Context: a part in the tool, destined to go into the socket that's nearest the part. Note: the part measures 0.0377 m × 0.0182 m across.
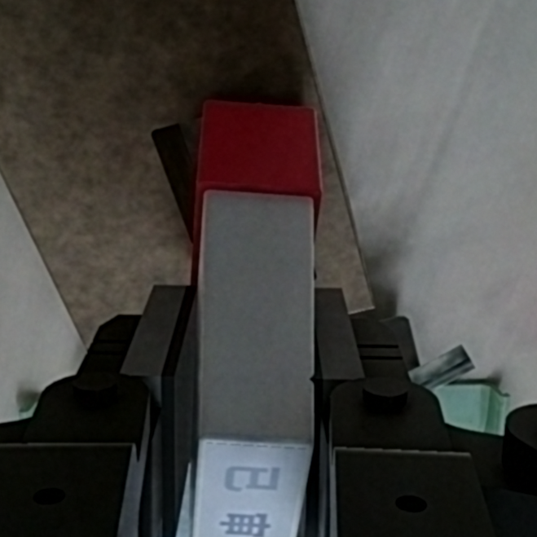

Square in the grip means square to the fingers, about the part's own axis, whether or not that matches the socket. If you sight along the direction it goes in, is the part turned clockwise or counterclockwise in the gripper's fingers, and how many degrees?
Clockwise, 4 degrees
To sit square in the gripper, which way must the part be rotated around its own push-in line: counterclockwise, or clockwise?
It must be rotated counterclockwise, by 4 degrees.
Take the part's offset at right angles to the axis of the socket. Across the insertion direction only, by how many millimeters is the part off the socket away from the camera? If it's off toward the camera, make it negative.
-6.0 mm
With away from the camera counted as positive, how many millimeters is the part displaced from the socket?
-6.0 mm
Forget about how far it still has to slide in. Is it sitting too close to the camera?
Yes
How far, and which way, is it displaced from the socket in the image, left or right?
2.4 mm right
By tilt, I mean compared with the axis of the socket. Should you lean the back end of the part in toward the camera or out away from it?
toward
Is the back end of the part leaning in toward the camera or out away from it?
away
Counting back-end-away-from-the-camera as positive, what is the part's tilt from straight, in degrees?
5 degrees
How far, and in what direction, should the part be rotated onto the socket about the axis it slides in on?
20 degrees counterclockwise
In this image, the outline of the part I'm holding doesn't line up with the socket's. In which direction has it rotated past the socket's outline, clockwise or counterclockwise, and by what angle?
Clockwise, 20°.
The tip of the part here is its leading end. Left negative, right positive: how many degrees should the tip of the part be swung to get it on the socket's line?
-4°
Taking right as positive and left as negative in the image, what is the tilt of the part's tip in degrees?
4°
